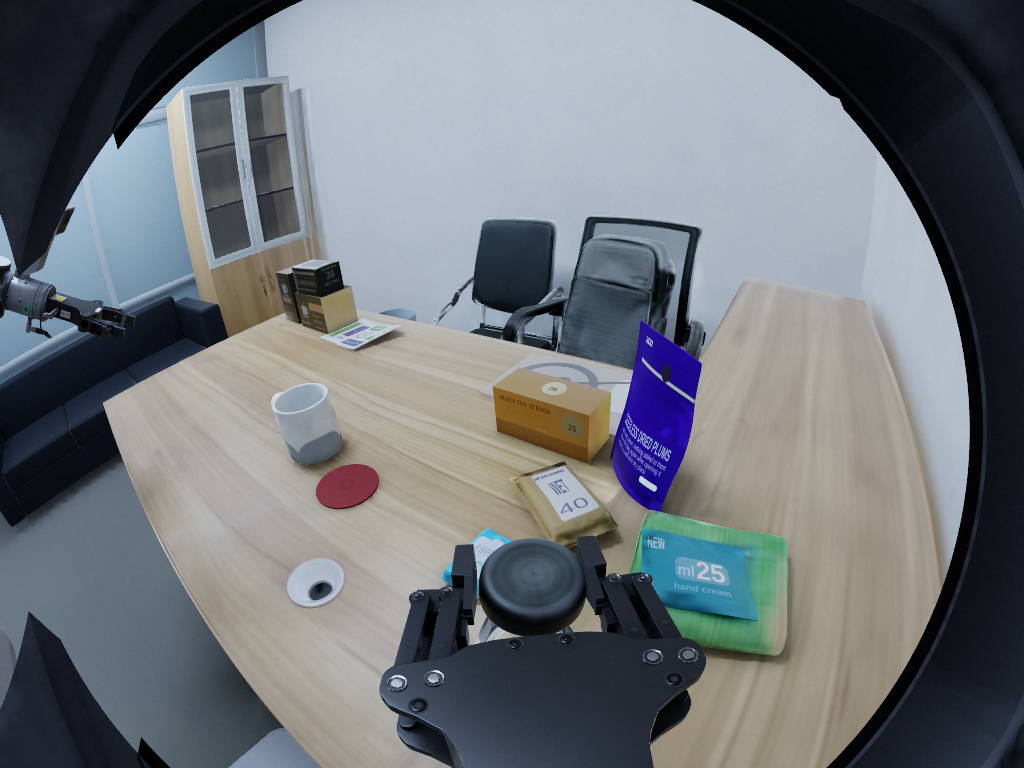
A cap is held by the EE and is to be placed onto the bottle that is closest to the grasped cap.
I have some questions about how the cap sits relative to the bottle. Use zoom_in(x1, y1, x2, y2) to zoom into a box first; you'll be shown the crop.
zoom_in(410, 540, 610, 740)
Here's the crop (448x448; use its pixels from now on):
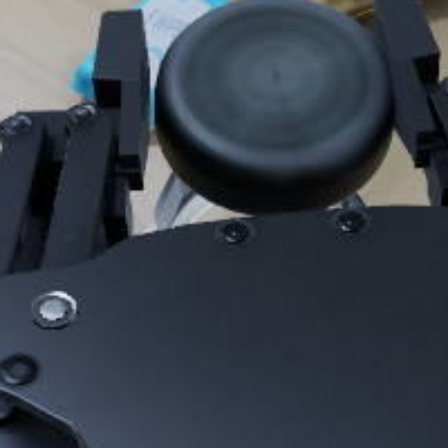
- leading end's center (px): [274, 119]
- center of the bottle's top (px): [252, 213]
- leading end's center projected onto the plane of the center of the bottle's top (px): [277, 165]
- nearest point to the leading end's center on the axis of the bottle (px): [247, 170]

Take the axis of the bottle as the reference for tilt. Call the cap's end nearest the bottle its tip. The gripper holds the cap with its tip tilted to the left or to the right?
The tip is tilted to the left.

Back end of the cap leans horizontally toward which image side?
Right

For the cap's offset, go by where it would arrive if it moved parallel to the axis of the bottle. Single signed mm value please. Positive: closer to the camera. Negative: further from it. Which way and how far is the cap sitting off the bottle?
-10.3
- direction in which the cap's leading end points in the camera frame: [-0.01, 0.88, 0.48]
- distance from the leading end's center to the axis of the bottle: 11.6 mm
